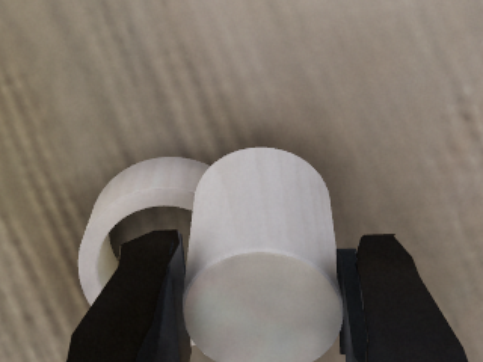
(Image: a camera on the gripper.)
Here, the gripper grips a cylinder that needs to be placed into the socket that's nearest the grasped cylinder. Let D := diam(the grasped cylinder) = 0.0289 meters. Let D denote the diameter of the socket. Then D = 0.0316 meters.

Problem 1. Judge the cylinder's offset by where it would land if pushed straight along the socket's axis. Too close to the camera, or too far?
Too close.
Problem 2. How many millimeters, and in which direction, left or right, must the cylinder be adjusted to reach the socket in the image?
19.5 mm, left
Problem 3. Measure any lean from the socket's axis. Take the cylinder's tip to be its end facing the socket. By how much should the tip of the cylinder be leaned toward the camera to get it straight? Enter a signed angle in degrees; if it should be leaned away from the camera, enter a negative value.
-7.5°
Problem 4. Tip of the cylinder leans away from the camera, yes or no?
No
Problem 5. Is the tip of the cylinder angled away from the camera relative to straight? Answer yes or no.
no
